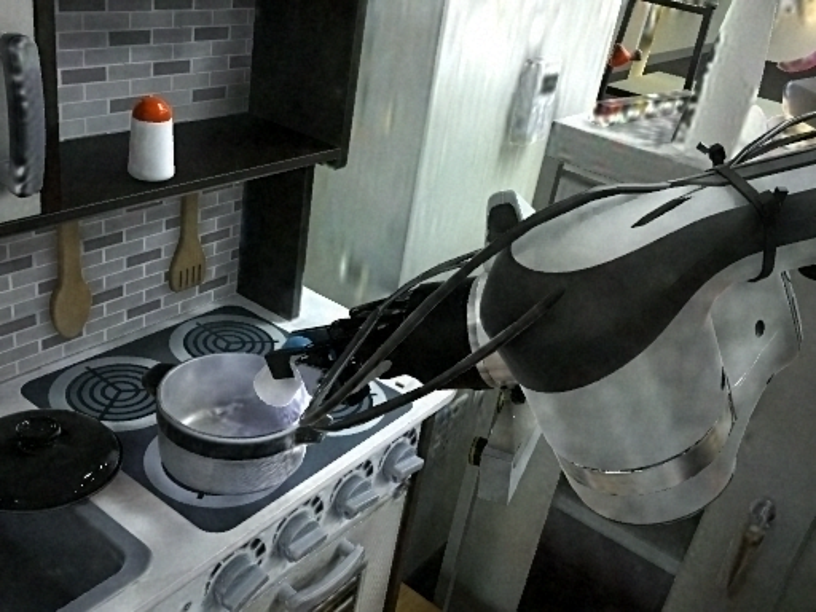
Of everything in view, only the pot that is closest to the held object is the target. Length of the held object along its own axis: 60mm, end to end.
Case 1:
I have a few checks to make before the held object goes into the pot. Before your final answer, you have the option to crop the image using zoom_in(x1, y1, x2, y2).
zoom_in(100, 110, 520, 530)
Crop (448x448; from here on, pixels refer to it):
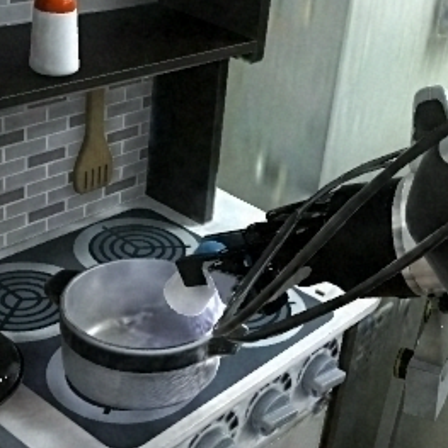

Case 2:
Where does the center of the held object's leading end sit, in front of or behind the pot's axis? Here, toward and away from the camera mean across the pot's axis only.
In front

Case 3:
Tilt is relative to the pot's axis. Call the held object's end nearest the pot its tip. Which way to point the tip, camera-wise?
Toward the camera.

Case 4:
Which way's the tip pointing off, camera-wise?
Away from the camera.

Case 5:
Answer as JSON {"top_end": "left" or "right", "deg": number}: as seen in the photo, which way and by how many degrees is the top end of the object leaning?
{"top_end": "right", "deg": 21}

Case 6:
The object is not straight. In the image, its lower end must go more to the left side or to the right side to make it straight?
right
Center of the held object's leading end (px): (183, 298)
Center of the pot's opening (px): (146, 300)
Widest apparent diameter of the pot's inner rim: 158 px
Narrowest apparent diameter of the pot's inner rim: 88 px
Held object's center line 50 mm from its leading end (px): (214, 258)
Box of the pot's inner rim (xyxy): [65, 259, 223, 347]
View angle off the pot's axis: 56 degrees
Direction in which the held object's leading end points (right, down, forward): [-0.52, 0.63, 0.57]
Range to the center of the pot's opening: 67.3 cm
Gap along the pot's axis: 8.4 mm
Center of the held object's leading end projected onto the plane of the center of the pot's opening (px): (183, 307)
